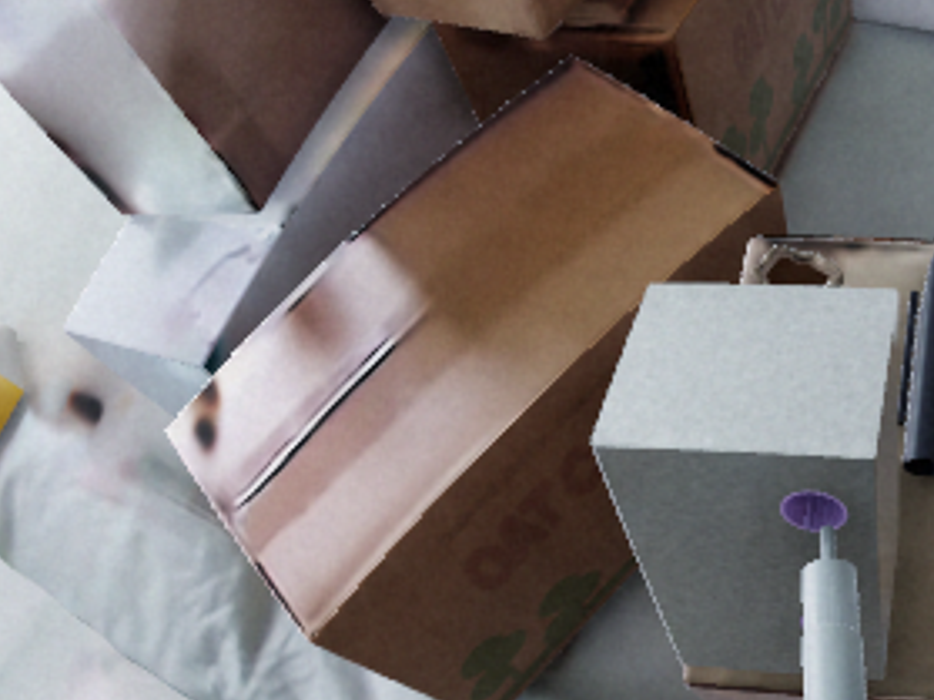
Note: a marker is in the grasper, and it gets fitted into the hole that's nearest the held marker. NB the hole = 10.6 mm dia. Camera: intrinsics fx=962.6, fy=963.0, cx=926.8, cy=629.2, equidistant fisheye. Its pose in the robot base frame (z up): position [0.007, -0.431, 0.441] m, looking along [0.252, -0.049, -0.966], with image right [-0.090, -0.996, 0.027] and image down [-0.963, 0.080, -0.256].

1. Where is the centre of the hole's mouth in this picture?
(813, 511)

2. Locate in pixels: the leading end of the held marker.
(827, 526)

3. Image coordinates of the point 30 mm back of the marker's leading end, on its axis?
(834, 684)

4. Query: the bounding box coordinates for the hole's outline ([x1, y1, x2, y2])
[783, 493, 844, 529]

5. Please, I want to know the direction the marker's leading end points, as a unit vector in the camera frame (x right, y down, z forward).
[-0.09, -0.88, 0.47]

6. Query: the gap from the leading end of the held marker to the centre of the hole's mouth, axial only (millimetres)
3 mm

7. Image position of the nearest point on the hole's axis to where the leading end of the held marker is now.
(811, 527)

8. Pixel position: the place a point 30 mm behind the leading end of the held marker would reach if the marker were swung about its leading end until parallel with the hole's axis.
(803, 683)

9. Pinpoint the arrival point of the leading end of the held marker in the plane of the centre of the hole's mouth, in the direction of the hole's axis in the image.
(829, 509)

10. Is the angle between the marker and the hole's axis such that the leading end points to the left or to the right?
Left

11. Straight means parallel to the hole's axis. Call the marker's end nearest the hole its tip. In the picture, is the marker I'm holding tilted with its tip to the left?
Yes

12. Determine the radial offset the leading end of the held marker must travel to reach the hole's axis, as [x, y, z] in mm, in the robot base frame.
[0.3, 2.8, -0.9]

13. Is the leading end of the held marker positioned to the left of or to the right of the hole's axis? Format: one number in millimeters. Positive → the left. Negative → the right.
-3

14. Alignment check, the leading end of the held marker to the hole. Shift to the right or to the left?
Left

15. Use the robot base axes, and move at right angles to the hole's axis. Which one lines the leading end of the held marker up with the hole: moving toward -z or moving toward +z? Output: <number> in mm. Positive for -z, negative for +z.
1

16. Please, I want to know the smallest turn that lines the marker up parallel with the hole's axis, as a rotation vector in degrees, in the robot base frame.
[-2, 1, -9]

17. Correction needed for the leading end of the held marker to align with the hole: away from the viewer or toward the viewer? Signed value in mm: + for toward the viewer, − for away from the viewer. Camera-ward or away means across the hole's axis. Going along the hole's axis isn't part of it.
-1
